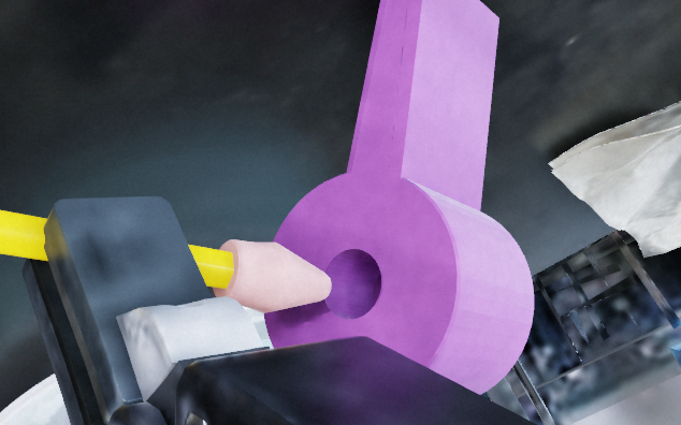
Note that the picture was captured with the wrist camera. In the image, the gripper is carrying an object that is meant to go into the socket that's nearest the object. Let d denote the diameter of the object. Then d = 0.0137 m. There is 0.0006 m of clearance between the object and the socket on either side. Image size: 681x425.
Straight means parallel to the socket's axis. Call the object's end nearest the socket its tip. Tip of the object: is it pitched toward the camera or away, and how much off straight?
Toward, 21°
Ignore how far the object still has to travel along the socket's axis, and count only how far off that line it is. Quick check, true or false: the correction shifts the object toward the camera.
False
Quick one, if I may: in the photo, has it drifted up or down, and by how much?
Down, 1.7 mm
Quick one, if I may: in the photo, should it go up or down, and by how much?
Up, 1.7 mm
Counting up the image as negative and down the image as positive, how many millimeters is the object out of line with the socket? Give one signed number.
+1.7 mm
